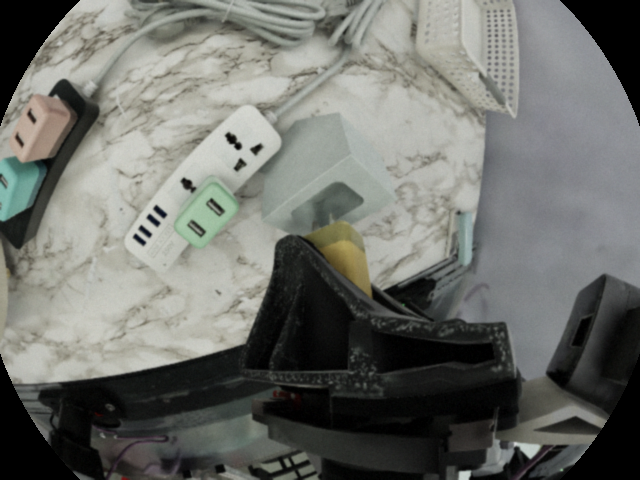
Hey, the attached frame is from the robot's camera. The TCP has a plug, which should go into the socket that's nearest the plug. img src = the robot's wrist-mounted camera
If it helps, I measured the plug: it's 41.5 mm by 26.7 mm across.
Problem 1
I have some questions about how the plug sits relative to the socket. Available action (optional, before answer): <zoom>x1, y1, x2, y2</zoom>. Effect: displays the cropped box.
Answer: <zoom>210, 150, 380, 320</zoom>
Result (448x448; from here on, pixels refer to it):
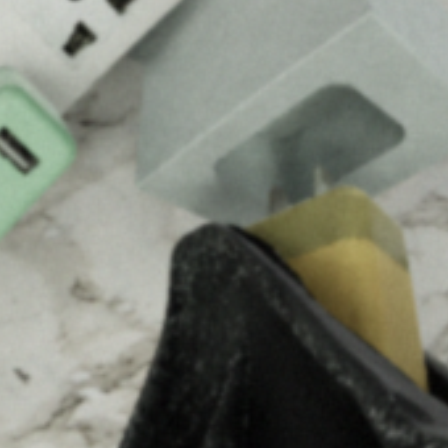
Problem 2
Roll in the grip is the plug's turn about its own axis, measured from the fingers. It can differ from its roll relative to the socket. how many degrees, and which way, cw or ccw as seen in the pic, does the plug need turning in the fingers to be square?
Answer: 8° ccw
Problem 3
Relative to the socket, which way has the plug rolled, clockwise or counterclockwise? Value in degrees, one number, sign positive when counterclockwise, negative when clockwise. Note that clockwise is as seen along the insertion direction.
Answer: -8
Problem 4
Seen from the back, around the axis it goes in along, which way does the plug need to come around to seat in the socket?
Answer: Counterclockwise
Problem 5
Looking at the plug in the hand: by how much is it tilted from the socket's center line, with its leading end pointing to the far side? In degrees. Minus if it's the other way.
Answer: 1
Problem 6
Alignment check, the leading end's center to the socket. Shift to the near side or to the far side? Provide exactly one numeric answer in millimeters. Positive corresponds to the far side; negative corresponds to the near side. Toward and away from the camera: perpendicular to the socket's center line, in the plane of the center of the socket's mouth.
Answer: 0.7
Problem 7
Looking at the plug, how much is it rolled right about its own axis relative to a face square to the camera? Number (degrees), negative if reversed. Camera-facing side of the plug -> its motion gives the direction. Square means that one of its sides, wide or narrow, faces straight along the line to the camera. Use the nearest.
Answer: -32
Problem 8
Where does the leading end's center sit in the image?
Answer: (299, 178)
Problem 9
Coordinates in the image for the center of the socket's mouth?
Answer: (307, 152)
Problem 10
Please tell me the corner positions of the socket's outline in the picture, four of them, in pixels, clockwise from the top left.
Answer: (203, 170), (338, 75), (414, 135), (284, 211)
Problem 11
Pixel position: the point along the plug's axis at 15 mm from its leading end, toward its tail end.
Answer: (303, 230)
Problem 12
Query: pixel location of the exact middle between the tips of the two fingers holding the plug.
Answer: (286, 252)
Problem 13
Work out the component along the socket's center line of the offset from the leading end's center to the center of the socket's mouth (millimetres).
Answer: 8.3
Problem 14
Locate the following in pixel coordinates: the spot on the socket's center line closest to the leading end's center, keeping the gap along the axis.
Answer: (311, 178)
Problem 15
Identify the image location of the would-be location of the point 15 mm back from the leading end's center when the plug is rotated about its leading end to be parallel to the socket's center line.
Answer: (304, 231)
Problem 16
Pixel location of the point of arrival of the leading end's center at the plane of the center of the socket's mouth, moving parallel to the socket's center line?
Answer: (296, 151)
